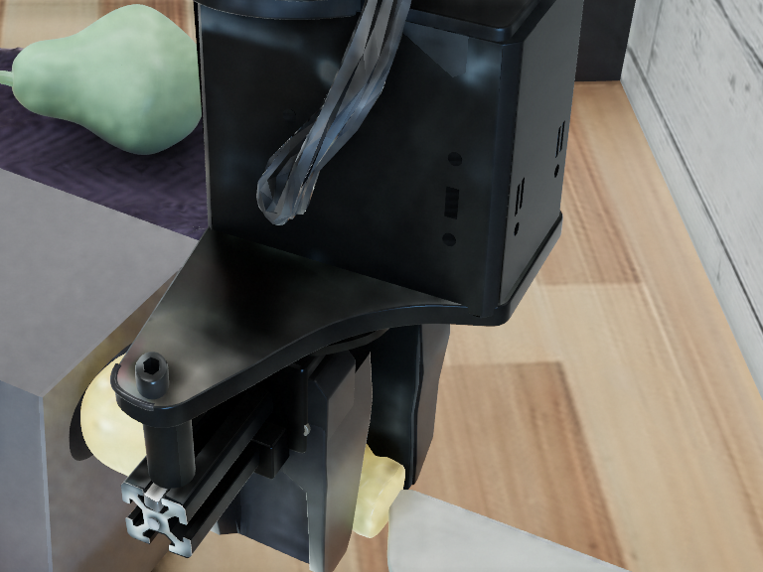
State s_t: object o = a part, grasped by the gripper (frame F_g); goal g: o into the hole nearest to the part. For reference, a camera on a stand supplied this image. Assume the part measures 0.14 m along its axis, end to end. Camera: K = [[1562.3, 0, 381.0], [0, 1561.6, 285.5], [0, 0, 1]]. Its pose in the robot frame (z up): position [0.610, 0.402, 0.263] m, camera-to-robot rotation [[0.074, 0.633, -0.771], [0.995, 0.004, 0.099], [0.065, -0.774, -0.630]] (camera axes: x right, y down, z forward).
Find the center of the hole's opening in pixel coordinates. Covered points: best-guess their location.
(111, 399)

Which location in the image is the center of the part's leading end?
(95, 386)

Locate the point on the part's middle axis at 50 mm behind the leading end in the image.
(343, 493)

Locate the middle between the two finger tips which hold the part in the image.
(315, 502)

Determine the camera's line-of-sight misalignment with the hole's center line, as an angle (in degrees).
65°

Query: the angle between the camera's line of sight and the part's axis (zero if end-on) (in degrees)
65°

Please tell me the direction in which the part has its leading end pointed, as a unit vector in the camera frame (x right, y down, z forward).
[-0.89, -0.35, 0.28]

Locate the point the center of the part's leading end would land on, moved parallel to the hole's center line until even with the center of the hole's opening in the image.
(89, 383)

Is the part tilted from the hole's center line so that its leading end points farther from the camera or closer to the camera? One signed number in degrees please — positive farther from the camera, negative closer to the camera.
-1

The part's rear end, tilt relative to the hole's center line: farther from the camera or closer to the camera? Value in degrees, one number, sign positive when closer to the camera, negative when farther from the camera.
-1

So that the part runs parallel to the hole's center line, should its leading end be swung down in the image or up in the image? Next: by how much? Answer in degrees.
Down, 1°

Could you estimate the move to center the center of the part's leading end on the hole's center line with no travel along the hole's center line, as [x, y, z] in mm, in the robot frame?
[-5.6, 3.3, -9.3]

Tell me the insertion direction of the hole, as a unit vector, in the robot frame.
[-0.50, -0.86, 0.00]

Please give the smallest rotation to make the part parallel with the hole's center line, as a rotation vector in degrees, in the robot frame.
[2, -1, 0]

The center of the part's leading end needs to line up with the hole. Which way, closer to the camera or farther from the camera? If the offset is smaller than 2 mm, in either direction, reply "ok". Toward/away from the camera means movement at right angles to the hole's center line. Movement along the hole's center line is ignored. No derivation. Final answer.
Farther

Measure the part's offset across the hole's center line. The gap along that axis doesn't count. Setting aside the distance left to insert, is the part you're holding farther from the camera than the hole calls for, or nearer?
Nearer
